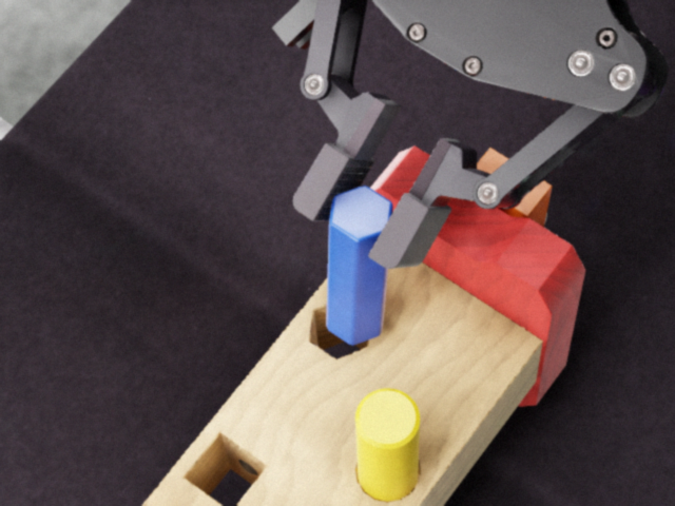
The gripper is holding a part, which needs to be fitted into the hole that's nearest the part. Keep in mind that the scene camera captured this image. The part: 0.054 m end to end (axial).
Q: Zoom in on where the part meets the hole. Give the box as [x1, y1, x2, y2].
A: [260, 210, 450, 400]
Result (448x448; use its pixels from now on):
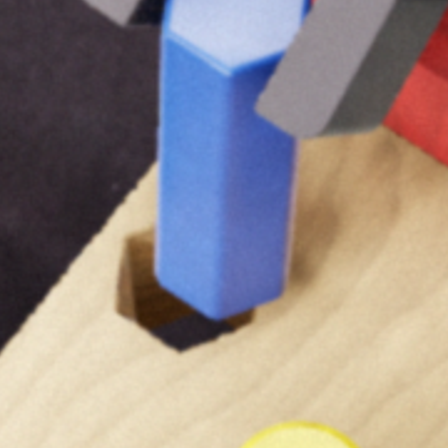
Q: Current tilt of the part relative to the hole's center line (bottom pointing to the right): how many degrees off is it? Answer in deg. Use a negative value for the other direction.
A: -3
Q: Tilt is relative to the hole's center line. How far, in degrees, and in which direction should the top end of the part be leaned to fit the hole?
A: 3° to the left
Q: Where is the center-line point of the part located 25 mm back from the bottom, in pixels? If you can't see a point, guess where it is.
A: (230, 147)
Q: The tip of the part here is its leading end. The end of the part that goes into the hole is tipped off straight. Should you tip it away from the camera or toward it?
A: away
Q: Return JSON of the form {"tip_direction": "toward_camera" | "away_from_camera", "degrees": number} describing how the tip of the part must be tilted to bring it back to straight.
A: {"tip_direction": "away_from_camera", "degrees": 5}
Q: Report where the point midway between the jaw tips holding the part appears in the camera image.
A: (224, 60)
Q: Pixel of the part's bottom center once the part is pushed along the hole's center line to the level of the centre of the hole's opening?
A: (224, 266)
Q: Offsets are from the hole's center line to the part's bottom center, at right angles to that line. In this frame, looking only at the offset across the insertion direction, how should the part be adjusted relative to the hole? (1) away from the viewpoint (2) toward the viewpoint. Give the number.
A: 2
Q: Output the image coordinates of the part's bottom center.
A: (224, 259)
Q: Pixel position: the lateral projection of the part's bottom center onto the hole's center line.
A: (187, 271)
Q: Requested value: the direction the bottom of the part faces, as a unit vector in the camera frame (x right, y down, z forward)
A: [-0.02, 0.52, 0.86]
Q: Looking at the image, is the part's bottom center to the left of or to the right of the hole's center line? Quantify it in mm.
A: 4.3 mm right
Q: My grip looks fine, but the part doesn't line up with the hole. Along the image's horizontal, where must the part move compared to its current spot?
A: To the left of it.
